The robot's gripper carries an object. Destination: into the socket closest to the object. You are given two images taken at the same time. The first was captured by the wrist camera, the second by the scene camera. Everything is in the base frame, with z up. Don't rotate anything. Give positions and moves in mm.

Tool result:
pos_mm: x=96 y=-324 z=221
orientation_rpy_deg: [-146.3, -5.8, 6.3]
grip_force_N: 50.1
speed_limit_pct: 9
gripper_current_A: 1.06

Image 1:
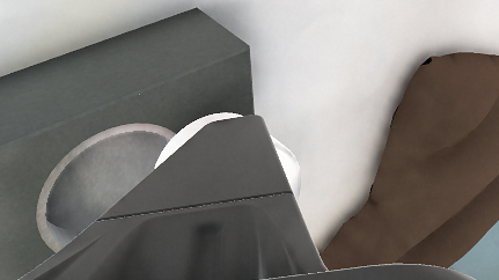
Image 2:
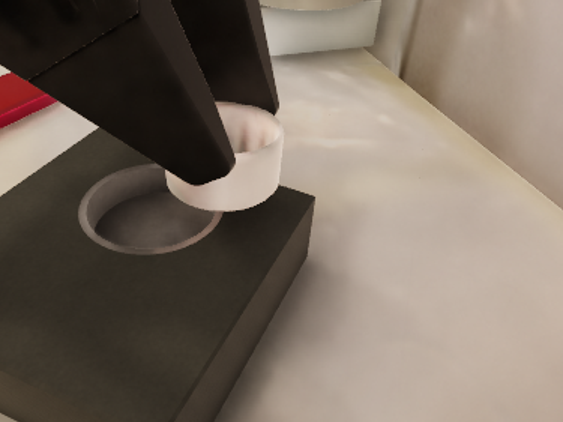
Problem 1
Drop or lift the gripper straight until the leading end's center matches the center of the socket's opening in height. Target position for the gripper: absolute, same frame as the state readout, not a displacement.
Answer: x=96 y=-324 z=211
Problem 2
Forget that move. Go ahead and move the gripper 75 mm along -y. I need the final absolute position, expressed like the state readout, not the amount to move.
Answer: x=96 y=-399 z=221
